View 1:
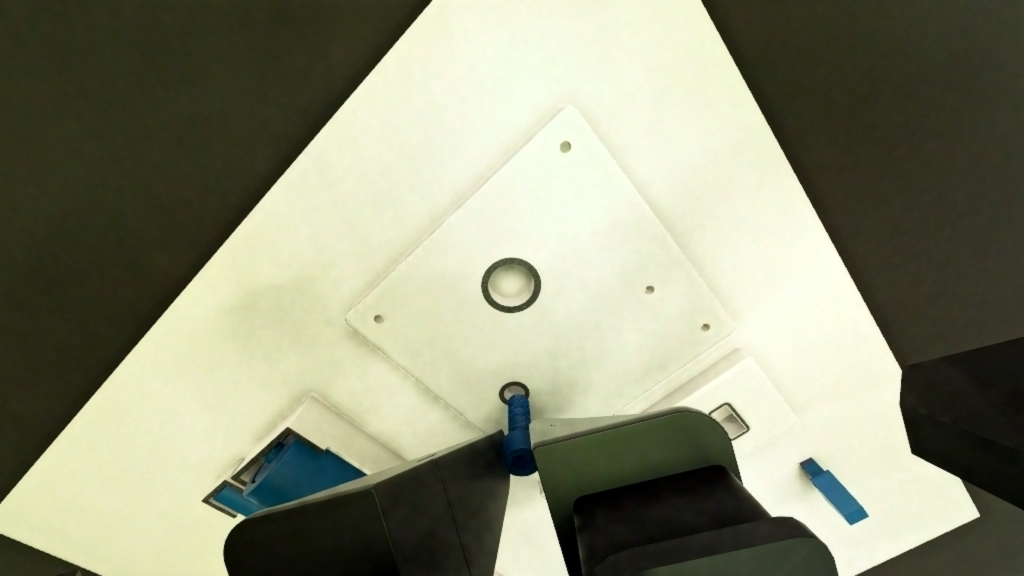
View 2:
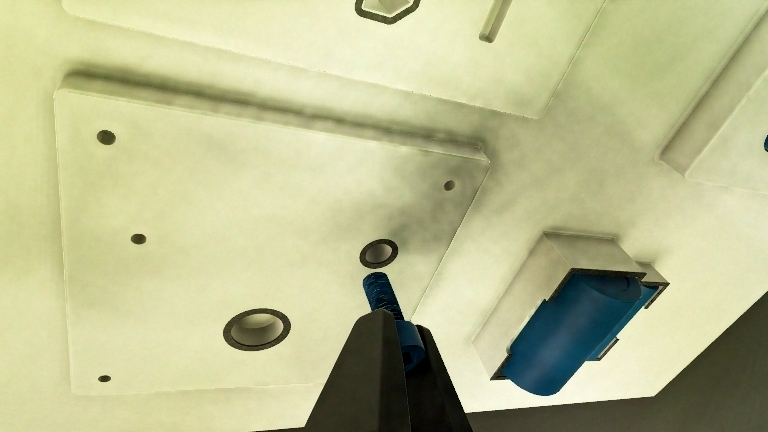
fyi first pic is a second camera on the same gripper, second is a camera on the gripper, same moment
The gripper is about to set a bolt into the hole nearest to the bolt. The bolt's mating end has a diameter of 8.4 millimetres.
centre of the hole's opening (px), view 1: (514,394)
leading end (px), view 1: (518,402)
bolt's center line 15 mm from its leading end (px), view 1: (520,430)
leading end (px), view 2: (374,280)
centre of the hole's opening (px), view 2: (379,254)
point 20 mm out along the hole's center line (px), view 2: (396,300)
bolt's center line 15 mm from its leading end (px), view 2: (388,318)
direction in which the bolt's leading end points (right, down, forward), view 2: [-0.27, -0.62, 0.73]
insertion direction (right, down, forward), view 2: [-0.27, -0.62, 0.74]
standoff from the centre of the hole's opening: 9.7 mm
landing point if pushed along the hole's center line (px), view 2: (367,258)
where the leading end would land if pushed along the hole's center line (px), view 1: (517,386)
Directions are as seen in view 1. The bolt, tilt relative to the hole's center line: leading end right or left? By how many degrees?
1 degree right
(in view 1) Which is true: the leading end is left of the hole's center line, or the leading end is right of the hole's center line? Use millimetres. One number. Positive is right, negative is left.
1.4
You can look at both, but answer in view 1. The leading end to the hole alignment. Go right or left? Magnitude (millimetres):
1.4 mm left
